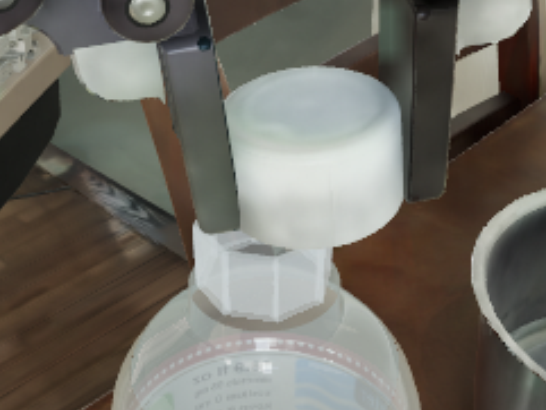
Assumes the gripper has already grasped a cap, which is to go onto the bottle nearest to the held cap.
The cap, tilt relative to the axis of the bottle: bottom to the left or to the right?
right
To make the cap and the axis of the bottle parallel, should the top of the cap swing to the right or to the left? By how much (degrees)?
right, 5 degrees
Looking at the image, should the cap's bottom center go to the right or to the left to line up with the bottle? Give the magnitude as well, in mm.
left, 8 mm
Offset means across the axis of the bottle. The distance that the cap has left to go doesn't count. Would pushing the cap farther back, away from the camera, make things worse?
No
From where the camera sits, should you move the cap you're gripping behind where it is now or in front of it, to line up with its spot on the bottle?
Behind
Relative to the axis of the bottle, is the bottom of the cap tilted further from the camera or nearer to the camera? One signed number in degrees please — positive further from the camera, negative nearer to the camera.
3
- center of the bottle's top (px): (264, 219)
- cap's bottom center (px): (313, 193)
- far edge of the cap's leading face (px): (312, 144)
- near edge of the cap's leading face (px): (315, 250)
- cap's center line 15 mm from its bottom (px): (307, 116)
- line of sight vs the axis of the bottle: 56 degrees
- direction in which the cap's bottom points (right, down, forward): [0.08, 0.80, 0.59]
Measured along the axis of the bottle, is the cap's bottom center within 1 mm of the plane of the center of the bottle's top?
no
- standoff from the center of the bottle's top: 6 mm
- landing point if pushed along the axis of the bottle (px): (312, 225)
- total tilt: 6 degrees
